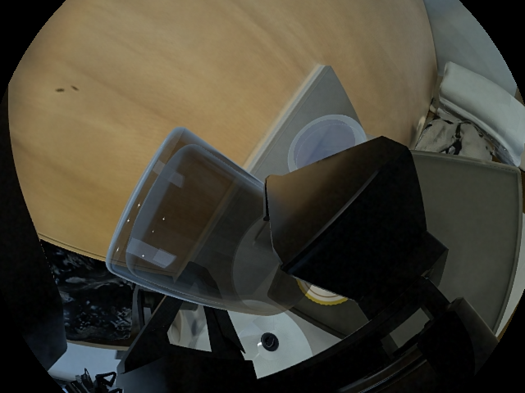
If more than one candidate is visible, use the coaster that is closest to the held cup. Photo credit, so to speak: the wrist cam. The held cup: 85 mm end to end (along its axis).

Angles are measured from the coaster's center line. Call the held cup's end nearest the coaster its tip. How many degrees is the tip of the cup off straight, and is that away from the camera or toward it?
4°, toward the camera
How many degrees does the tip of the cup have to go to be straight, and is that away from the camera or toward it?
4°, away from the camera
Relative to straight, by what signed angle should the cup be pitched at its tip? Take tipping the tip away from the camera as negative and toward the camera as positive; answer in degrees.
-4°
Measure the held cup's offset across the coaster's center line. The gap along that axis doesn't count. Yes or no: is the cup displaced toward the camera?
No
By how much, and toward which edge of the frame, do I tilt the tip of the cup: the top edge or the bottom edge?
9° toward the top edge
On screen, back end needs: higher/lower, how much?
Lower, 9°
